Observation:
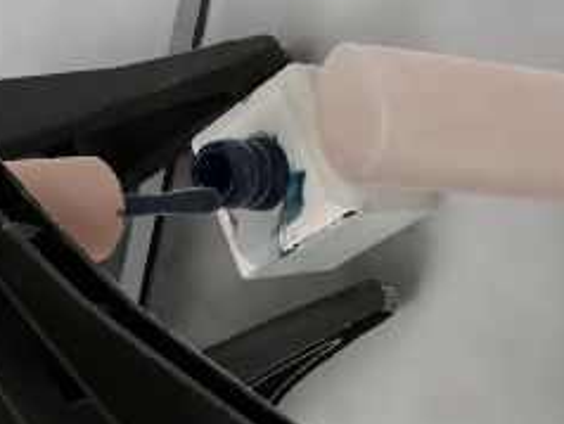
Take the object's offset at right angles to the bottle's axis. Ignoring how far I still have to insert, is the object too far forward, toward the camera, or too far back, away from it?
It's too far forward.
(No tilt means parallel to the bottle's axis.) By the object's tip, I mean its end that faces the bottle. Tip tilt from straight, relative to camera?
3.5° toward the camera.
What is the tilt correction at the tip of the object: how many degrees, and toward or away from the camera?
3.5° away from the camera
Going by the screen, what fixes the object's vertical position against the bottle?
Bring it higher
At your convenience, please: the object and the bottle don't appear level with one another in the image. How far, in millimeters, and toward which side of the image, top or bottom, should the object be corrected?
Toward the top, 4.4 mm
